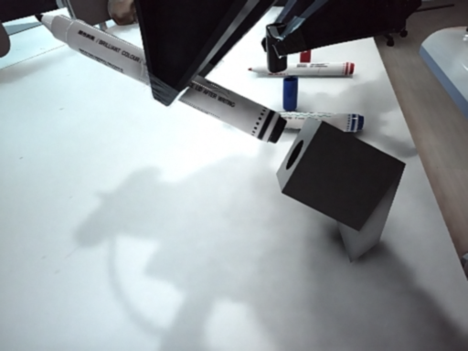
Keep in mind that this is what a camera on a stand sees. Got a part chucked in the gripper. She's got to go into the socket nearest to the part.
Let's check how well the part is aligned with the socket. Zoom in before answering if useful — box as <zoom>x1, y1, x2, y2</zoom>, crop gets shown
<zoom>180, 20, 400, 240</zoom>
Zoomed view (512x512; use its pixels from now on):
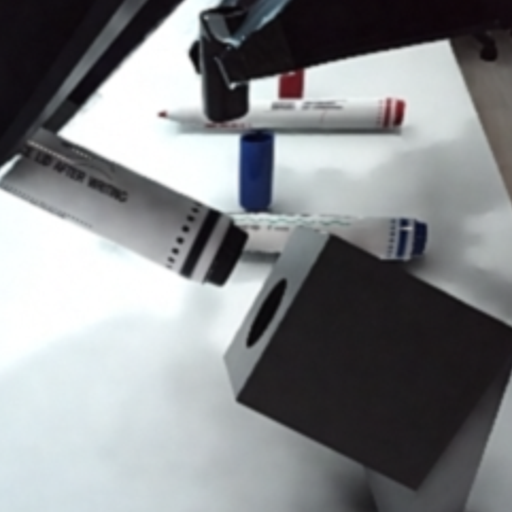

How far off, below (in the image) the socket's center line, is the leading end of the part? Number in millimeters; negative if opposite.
-6.7

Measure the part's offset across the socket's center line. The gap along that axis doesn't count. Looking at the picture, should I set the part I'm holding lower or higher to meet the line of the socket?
lower

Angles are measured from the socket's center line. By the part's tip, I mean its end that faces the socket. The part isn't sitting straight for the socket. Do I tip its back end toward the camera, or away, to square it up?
Toward

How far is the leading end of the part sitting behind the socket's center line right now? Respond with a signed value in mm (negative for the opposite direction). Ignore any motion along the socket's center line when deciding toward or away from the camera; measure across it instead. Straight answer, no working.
-5.9

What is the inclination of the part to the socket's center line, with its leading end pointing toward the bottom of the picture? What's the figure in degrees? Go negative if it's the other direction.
-1.5

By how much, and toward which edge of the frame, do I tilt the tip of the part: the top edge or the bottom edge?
1.5° toward the bottom edge

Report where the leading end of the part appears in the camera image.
(236, 261)

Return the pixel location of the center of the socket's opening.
(265, 313)

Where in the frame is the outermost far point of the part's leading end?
(234, 261)

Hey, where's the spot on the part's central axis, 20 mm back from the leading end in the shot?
(148, 219)

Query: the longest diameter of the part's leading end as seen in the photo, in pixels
62

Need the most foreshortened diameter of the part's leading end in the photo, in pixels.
3

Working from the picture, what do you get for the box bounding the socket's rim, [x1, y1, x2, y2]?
[246, 278, 286, 348]

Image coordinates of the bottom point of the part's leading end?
(222, 289)

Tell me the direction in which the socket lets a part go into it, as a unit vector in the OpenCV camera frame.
[0.89, 0.45, 0.05]

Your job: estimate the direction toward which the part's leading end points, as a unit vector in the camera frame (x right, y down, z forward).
[0.90, 0.44, -0.04]

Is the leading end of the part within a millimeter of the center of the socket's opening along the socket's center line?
no

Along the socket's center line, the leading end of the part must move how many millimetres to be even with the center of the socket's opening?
11.8 mm

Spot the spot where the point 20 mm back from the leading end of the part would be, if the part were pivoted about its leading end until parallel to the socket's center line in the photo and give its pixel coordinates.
(149, 217)

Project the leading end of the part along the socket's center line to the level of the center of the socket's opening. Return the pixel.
(286, 287)

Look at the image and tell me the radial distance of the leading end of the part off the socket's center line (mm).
8.9

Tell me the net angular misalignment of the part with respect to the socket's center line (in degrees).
5.3
